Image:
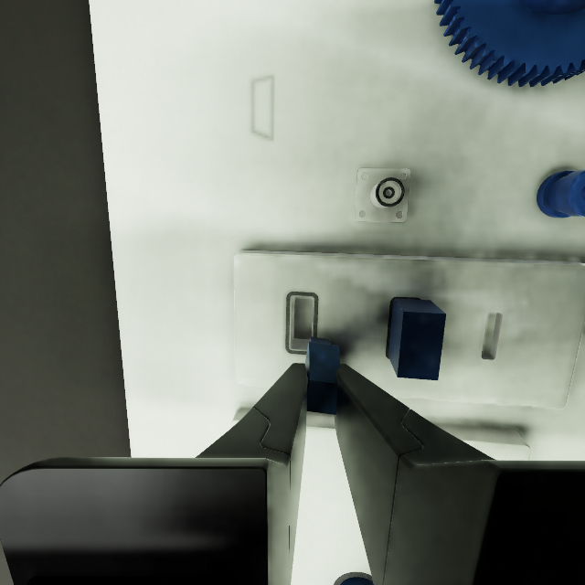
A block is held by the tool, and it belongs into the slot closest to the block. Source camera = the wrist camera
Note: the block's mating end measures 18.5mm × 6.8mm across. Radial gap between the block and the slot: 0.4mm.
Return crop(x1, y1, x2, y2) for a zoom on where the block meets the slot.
crop(210, 260, 390, 440)
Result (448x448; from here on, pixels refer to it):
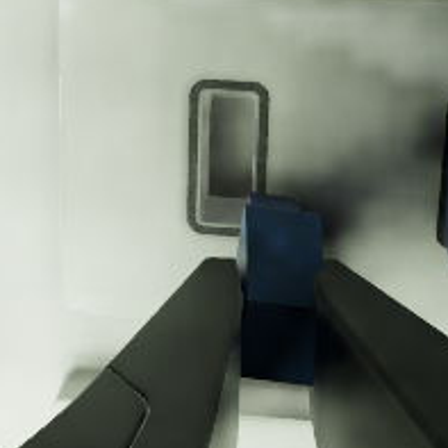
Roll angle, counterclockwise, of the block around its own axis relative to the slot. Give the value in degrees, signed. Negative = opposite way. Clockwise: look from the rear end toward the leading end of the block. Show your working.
Across its leading end, its midline runs from (239, 251) to (286, 257)
Matched to the slot, that would run from (239, 254) to (286, 255)
So it's rolled about 7° clockwise
=> -7
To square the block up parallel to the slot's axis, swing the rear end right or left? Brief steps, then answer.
Leading end at (262, 254)
20 mm back along its center line: (276, 320)
If it were straight, that would be at (256, 323)
The difference has a component of 19.3 px right
At about 8.29 px/mm, that's 19.3 / 8.29 = 2.3 mm
Its rear end leans asin(2.3 / 20) = 7° that way, so its leading end points left
=> left
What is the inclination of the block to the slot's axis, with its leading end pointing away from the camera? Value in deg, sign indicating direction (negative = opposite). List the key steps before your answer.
Leading end at (262, 254)
20 mm back along its center line: (276, 320)
If it were straight, that would be at (256, 323)
The difference has a component of 5.3 px closer to the camera
At about 7.5 px/mm, that's 5.3 / 7.5 = 0.7 mm
Its rear end leans asin(0.7 / 20) = 2° that way, so its leading end points farther from the camera
=> +2
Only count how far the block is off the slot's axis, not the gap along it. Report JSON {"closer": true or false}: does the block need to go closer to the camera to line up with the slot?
{"closer": true}
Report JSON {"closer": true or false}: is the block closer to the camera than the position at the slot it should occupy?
{"closer": false}
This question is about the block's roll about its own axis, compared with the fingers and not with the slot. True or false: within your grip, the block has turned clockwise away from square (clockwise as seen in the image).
True
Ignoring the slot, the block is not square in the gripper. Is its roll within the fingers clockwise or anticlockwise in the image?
Clockwise
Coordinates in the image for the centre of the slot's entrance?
(227, 159)
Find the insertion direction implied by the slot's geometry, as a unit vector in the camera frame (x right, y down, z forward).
[0.11, -0.22, 0.97]
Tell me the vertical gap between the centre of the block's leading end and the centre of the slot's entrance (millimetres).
1.0
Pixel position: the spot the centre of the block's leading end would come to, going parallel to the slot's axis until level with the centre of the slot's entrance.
(263, 251)
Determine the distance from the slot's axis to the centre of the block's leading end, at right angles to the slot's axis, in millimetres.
14.8
